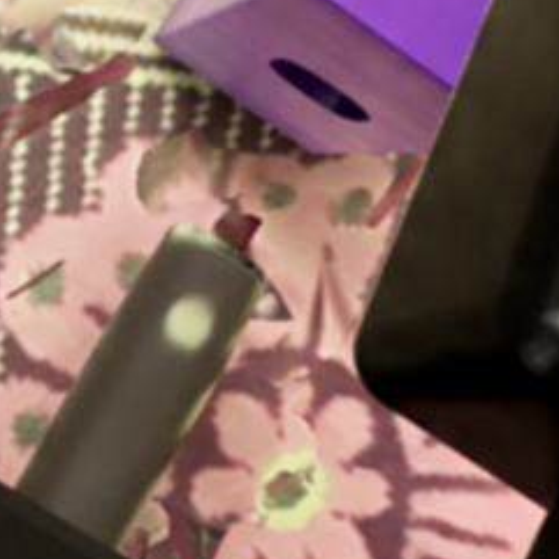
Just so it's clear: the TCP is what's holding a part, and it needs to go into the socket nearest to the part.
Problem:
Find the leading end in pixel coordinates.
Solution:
[222, 247]
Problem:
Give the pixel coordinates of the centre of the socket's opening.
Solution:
[318, 90]
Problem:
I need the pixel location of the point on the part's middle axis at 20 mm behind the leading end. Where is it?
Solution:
[161, 354]
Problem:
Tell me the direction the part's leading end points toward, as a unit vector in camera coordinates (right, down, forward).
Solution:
[0.50, -0.80, 0.33]
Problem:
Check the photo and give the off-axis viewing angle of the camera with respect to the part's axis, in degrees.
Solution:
81.0
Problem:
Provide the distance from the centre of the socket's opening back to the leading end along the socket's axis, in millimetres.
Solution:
33
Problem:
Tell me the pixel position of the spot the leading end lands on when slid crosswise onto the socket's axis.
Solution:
[222, 250]
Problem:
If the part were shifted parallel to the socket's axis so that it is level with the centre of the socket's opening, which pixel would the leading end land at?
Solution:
[322, 83]
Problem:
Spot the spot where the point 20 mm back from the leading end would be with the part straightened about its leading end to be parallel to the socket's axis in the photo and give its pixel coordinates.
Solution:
[158, 352]
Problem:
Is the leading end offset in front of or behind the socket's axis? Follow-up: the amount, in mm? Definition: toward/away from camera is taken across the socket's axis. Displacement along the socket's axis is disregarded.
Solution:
6 mm in front
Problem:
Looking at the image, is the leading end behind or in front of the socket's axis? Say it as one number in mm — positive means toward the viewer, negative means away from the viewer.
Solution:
6
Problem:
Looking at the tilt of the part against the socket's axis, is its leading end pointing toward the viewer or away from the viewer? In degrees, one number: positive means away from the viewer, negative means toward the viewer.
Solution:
4.2
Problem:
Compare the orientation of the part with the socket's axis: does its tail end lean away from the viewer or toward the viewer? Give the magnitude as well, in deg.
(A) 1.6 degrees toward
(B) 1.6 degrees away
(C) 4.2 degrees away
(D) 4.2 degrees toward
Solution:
D
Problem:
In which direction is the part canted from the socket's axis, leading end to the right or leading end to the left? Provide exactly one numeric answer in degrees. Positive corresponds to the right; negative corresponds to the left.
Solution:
-1.4
